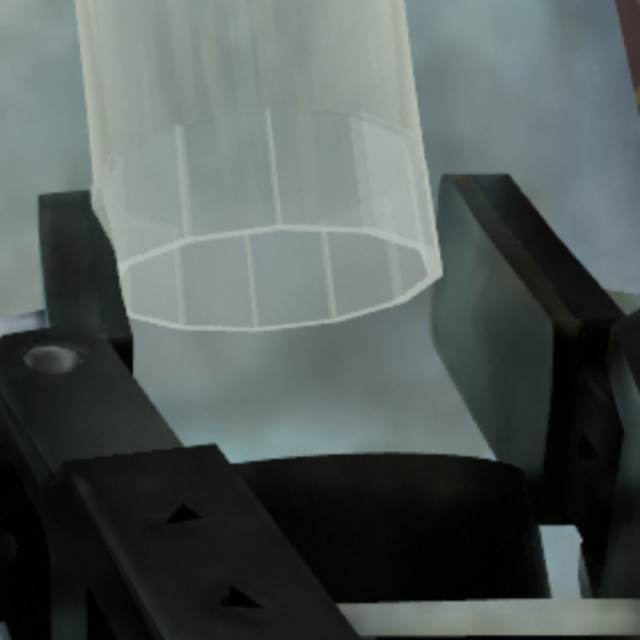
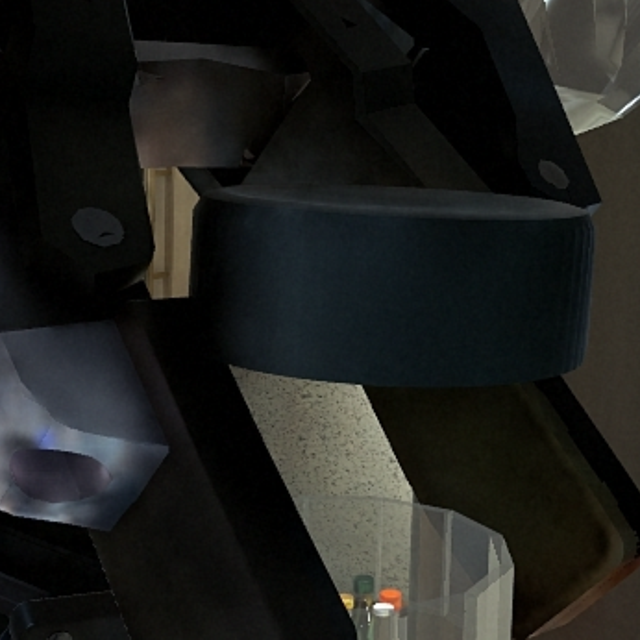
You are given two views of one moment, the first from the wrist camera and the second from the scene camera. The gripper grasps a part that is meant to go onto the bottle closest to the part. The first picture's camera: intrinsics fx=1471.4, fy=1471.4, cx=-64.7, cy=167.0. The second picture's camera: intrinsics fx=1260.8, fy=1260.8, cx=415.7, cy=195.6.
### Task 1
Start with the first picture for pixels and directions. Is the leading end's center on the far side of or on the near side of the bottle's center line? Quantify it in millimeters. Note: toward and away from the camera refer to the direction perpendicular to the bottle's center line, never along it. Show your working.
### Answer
The first picture: leading end at [313, 493], bottle at [266, 284]
The second picture: leading end at [386, 345], bottle at [343, 546]
Let g be the gap along the axis, d the offset away from the first picture's camera, and s the offset to the right in the first picture
s ≈ 2.6 mm
In the first picture it looks 21.2 mm out along the axis: 0.95 g + 0.3 d = 21.2
In the second picture it looks 3.7 mm across the axis (right is positive): 0.79 d + 0.61 s = 3.7
Solving: g = 21.5 mm, d = 2.7 mm
So: far side, 2.7 mm
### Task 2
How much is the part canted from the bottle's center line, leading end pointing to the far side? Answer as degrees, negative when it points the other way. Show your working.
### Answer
If it were straight, the part would be seen about 80° from end-on
It's seen about 81° from end-on
Its back end leans 81 - 80 = 1° to the far side, so its leading end points to the near side
So: -1
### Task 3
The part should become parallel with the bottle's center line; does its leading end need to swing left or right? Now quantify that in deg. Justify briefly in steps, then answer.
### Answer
Leading end at [313, 493]
10 mm back along its center line: [325, 596]
If it were straight, that would be at [324, 596]
The difference has a component of 1.0 px right
At about 10.53 px/mm, that's 1.0 / 10.53 = 0.1 mm
Its back end leans asin(0.1 / 10) = 1° that way, so its leading end points left
So: right, 1 degree
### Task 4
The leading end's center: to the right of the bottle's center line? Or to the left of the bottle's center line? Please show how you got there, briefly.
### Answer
Leading end at [313, 493], bottle at [266, 284]
Gap along the axis ≈ 21.4 mm
Pushed straight on, it lands at [292, 289]
Its miss has a component of 25.1 px right
Scale that way ≈ 9.74 px/mm
Offset = 25.1 / 9.74 = 2.6 mm
So: right
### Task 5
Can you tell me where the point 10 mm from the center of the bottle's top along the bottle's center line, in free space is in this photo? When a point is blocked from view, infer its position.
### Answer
[275, 377]
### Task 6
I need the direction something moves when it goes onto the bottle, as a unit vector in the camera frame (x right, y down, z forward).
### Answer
[-0.01, -0.92, 0.38]
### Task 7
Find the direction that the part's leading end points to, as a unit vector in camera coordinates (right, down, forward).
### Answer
[-0.02, -0.93, 0.38]
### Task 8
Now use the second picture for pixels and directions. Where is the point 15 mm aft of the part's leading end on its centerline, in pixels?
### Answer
[393, 201]
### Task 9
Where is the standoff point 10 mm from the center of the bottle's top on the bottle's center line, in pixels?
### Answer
[347, 452]
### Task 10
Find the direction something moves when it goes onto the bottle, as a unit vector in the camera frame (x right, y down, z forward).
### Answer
[-0.04, 1.00, 0.08]
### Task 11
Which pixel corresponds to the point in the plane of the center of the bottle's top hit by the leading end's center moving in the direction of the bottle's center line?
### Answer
[378, 546]
